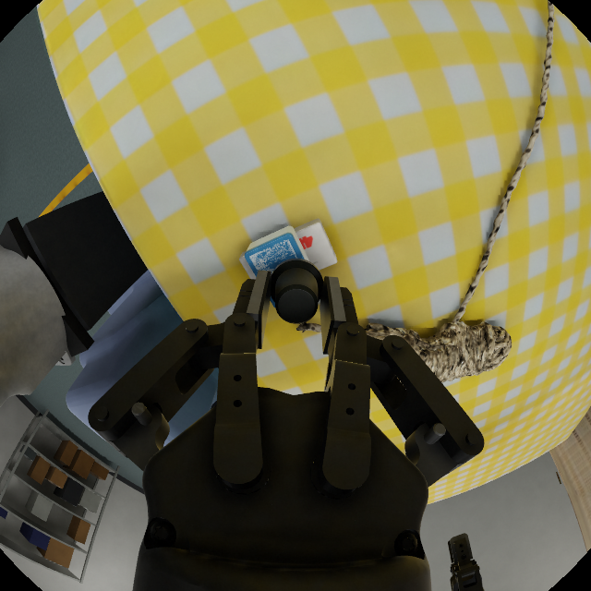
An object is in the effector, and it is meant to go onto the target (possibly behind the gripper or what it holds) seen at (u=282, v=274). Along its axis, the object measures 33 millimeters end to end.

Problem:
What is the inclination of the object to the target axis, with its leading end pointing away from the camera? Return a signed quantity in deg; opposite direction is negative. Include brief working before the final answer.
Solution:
If it were straight, the object would be seen about 28° from end-on
It's seen about 18° from end-on
Its tail end leans 28 - 18 = 10° nearer to the camera, so its leading end points further from the camera
Answer: 10

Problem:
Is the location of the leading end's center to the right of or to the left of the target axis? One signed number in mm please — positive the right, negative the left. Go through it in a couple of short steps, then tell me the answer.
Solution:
Leading end at (296, 283), target at (282, 274)
Gap along the axis ≈ 4.5 mm
Pushed straight on, it lands at (296, 280)
Its miss has a component of 14.5 px to the right
Scale that way ≈ 1.68 px/mm
Offset = 14.5 / 1.68 = 8.6 mm
Answer: 8.6

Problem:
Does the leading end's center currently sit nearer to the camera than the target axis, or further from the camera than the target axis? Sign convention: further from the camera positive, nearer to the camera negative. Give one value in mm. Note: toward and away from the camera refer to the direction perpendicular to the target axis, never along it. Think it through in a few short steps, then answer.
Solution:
Leading end at (296, 283), target at (282, 274)
Gap along the axis ≈ 4.5 mm
Pushed straight on, it lands at (296, 280)
Its miss has a component of 4.4 px further from the camera
Scale that way ≈ 1.5 px/mm
Offset = 4.4 / 1.5 = 2.9 mm
Answer: 2.9
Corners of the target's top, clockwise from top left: (241, 254), (290, 231), (320, 293), (275, 310)
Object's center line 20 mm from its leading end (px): (296, 296)
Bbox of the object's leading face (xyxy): [269, 257, 322, 307]
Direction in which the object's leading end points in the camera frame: [0.00, -0.36, 0.93]
